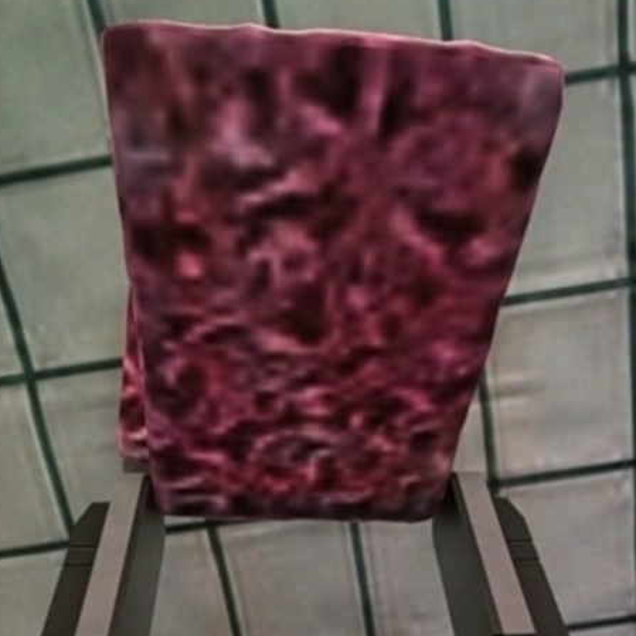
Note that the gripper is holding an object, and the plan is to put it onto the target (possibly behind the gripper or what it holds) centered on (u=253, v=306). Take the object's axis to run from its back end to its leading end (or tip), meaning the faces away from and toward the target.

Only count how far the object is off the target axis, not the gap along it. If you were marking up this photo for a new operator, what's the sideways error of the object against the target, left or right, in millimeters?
Right, 14.1 mm
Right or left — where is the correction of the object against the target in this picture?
Left
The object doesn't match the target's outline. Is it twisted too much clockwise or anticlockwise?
anticlockwise
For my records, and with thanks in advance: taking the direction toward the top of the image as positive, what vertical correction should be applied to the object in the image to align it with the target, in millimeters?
-1.7 mm
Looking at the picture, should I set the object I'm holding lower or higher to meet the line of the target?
lower
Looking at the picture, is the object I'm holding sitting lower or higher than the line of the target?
higher
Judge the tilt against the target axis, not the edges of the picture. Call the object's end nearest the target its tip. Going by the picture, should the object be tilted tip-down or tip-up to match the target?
tip-down
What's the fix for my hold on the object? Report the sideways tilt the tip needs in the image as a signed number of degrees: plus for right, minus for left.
2.1°
